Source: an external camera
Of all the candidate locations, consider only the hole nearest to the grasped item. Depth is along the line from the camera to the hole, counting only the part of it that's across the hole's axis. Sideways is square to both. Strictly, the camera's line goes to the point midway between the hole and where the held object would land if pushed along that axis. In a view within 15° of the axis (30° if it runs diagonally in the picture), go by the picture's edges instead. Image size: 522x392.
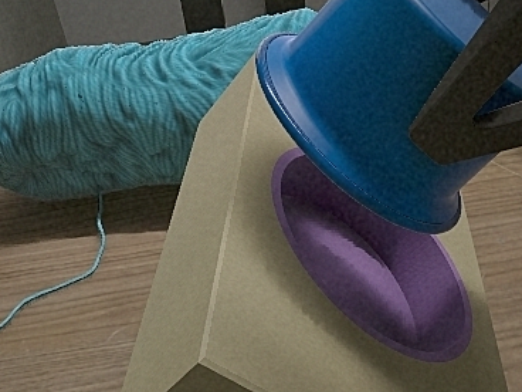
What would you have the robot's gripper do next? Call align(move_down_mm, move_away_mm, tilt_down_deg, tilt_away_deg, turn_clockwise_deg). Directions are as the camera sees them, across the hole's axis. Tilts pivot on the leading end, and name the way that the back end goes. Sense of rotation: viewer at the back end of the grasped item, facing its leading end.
align(31.0, 12.5, 0, -1, 0)
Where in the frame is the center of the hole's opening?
(376, 245)
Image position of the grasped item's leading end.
(359, 131)
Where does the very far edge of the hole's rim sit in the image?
(408, 208)
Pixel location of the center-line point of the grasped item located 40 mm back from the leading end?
(453, 35)
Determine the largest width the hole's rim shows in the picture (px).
245 px
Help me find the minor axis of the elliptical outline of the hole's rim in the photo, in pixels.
113 px
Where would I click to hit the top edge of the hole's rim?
(294, 158)
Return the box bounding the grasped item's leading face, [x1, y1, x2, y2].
[253, 38, 456, 235]
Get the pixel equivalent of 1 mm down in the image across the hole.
2.9
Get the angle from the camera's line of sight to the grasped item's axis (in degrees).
69°
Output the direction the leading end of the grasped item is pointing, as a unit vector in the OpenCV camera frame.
[-0.59, 0.61, 0.53]
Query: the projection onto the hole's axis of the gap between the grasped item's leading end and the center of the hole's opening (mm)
29.8 mm
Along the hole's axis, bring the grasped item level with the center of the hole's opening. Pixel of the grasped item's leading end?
(301, 191)
